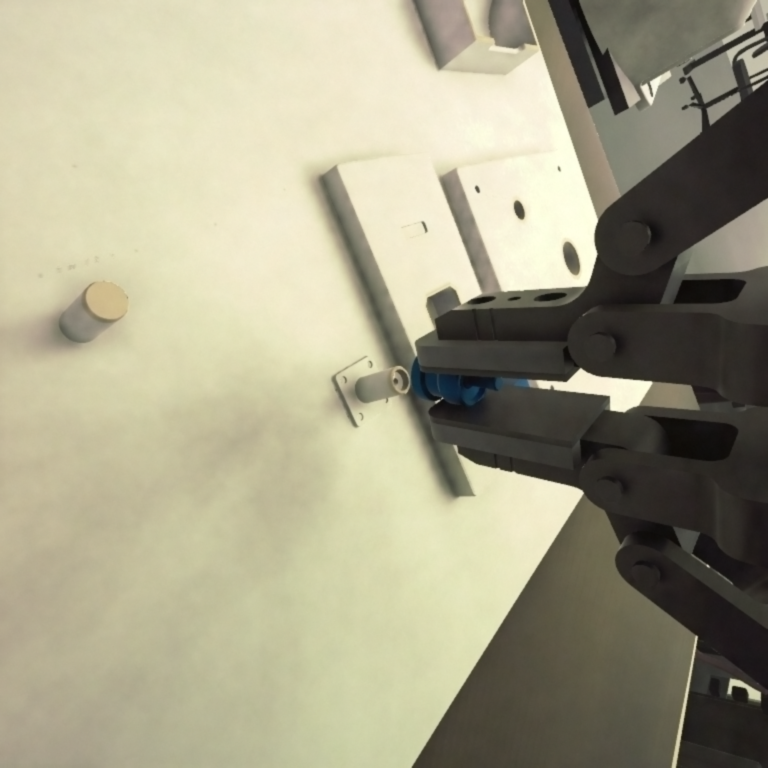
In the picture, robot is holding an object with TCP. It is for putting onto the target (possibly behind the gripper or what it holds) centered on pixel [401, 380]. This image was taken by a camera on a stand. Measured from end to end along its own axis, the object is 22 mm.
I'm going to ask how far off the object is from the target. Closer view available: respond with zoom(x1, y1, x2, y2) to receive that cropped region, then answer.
zoom(320, 280, 520, 480)
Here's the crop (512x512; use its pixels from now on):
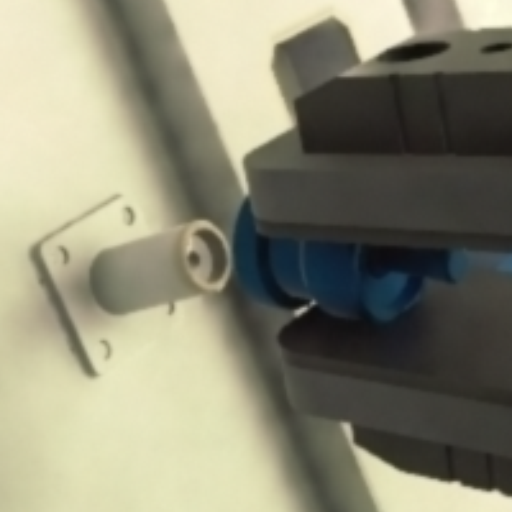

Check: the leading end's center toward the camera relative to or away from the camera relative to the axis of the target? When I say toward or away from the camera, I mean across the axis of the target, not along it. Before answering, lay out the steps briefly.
Leading end at (274, 239), target at (207, 256)
Gap along the axis ≈ 11.8 mm
Pushed straight on, it lands at (192, 259)
Its miss has a component of 15.3 px toward the camera
Scale that way ≈ 6.18 px/mm
Offset = 15.3 / 6.18 = 2.5 mm
So: toward

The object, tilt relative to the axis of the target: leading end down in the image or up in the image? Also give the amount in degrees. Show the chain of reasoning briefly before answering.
Leading end at (274, 239)
20 mm back along its center line: (439, 260)
If it were straight, that would be at (437, 198)
The difference has a component of 60.8 px down in the image
At about 10.84 px/mm, that's 60.8 / 10.84 = 5.6 mm
Its tail end leans asin(5.6 / 20) = 16° that way, so its leading end points up in the image
So: 16° up

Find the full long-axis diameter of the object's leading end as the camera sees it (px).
137

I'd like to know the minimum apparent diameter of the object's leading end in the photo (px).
86

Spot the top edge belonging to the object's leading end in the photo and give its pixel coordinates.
(272, 170)

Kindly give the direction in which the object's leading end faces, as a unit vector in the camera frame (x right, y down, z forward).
[-0.71, -0.11, 0.70]

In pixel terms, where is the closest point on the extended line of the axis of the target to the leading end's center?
(289, 236)

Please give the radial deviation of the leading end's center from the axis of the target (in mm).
2.5
